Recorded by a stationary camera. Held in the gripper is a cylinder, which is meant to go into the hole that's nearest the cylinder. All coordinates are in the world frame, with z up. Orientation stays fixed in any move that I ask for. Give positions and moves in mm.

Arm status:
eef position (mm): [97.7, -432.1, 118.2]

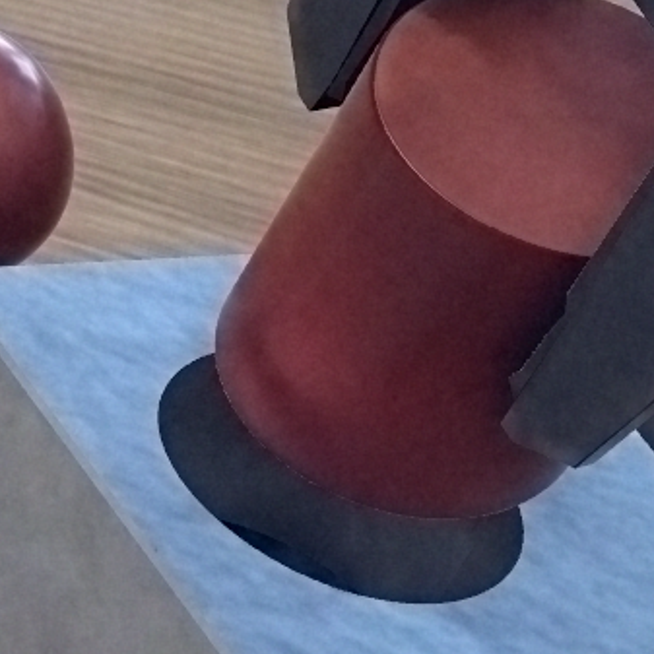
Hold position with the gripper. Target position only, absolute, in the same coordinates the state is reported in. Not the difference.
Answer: [97.7, -432.1, 118.2]
